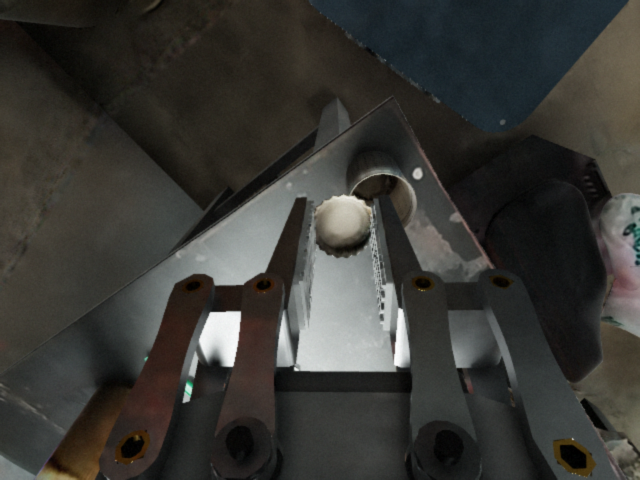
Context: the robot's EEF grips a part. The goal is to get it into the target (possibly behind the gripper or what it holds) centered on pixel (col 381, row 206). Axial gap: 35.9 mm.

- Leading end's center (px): (343, 222)
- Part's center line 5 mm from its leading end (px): (343, 226)
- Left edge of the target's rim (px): (347, 213)
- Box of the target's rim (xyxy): [347, 173, 416, 236]
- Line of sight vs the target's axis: 23°
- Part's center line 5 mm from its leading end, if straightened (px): (343, 227)
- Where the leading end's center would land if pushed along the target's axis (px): (341, 194)
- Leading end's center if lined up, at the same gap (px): (390, 236)

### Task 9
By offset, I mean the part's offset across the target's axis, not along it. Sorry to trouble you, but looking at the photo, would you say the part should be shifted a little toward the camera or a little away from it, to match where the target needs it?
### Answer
away

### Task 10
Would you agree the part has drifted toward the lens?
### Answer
Yes
